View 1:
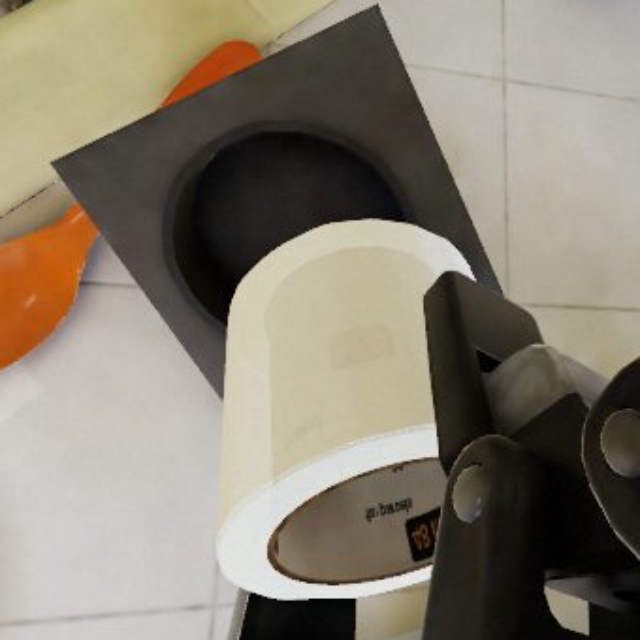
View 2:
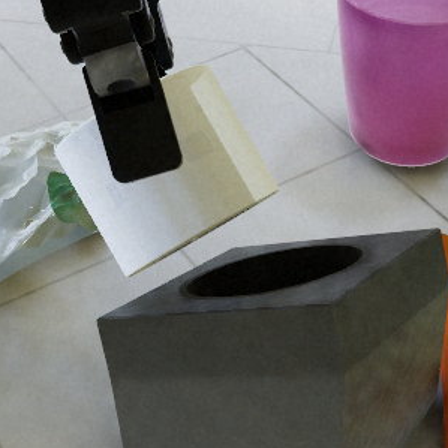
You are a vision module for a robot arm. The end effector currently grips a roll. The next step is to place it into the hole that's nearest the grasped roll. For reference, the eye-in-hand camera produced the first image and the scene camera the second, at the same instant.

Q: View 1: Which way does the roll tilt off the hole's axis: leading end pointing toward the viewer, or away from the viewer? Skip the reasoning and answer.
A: Toward
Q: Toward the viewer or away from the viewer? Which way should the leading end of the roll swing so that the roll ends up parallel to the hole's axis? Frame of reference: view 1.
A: Away
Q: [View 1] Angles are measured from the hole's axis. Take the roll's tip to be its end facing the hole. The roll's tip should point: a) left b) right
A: b
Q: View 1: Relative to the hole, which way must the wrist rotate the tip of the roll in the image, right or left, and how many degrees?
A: Right, 14 degrees
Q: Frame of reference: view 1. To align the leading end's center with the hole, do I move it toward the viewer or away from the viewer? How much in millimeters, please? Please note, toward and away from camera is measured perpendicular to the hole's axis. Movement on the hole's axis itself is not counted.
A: Toward, 7.1 mm
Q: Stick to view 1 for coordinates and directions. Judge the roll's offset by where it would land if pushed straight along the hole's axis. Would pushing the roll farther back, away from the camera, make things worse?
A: Yes
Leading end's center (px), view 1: [357, 316]
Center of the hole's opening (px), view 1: [292, 246]
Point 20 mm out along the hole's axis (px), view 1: [278, 280]
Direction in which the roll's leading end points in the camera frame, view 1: [-0.23, -0.60, 0.76]
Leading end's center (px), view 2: [203, 234]
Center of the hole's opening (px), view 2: [274, 269]
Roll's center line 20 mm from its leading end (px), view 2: [173, 182]
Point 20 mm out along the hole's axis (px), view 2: [262, 211]
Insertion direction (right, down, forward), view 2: [0.21, 0.96, 0.17]
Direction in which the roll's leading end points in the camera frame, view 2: [0.50, 0.87, 0.00]
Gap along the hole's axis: 16.6 mm
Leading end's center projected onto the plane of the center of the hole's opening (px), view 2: [214, 282]
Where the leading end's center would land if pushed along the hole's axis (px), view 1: [359, 284]
